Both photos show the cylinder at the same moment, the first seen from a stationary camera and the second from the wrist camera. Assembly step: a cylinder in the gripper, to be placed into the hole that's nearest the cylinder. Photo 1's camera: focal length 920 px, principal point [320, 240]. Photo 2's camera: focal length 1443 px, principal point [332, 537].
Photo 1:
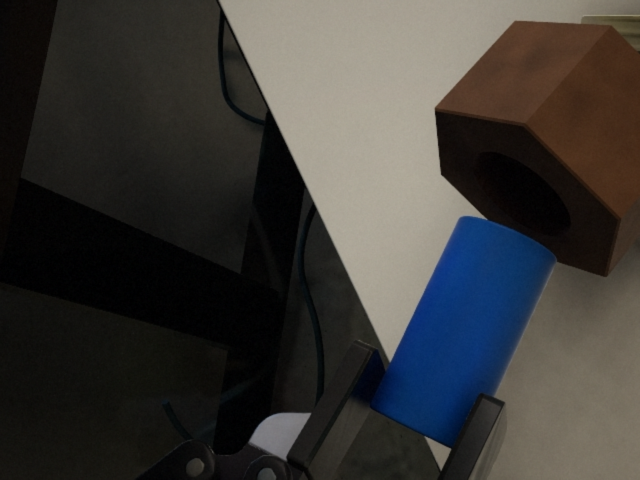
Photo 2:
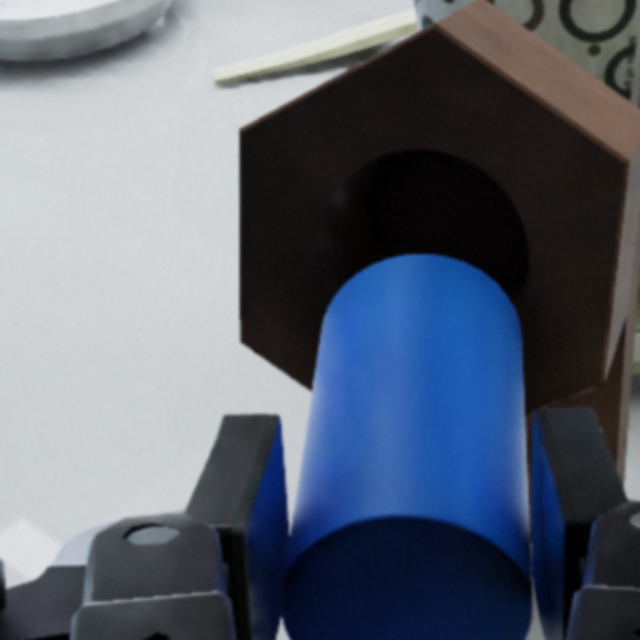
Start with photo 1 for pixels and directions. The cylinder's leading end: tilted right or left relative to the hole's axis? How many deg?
Left, 15°

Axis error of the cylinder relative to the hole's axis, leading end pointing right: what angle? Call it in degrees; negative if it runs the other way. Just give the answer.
-15

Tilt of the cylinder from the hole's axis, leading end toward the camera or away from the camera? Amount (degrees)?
Toward, 10°

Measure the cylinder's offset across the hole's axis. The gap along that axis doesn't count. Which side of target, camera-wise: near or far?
Far.
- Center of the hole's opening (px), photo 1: [520, 194]
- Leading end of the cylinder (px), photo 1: [507, 239]
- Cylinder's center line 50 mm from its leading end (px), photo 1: [433, 400]
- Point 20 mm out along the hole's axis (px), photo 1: [476, 246]
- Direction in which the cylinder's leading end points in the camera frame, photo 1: [0.44, -0.89, 0.12]
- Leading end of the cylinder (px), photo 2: [420, 341]
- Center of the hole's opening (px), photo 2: [421, 258]
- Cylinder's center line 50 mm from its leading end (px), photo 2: [410, 562]
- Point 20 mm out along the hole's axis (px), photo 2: [390, 295]
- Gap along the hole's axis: 8.9 mm
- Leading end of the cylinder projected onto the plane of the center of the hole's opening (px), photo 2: [433, 323]
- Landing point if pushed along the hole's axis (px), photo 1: [526, 216]
